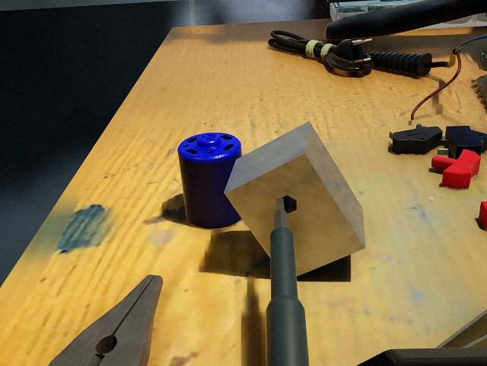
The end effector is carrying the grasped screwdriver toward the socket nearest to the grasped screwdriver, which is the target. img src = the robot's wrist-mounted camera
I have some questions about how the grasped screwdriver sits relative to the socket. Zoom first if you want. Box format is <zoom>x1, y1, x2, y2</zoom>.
<zoom>210, 150, 340, 280</zoom>
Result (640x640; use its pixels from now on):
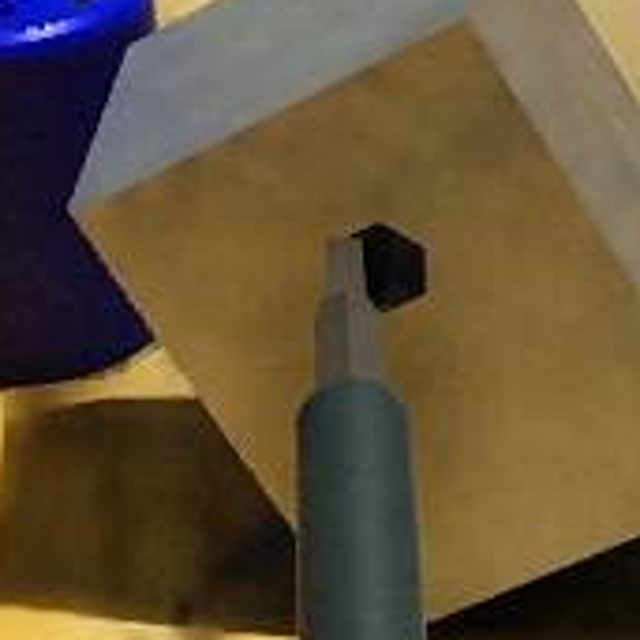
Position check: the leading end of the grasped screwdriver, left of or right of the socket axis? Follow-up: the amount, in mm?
Left, 2.8 mm
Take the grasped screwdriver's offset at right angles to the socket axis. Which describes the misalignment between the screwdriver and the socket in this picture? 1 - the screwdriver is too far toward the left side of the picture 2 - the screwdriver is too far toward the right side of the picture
1
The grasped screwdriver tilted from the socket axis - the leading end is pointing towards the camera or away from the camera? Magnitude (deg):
Towards, 7°
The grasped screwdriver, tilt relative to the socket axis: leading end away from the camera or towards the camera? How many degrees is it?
Towards, 7°
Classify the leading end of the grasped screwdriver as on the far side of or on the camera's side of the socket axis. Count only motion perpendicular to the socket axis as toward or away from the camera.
Camera's side
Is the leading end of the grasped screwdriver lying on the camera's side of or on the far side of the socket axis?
Camera's side
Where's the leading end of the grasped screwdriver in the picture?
(343, 240)
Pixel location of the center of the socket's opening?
(380, 268)
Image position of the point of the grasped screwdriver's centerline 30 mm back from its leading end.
(358, 559)
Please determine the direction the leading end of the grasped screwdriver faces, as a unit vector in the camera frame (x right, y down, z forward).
[0.02, -0.60, 0.80]
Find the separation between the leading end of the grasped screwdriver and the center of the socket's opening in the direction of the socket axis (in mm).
2.2 mm
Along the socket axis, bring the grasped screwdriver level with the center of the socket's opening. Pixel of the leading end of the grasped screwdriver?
(346, 224)
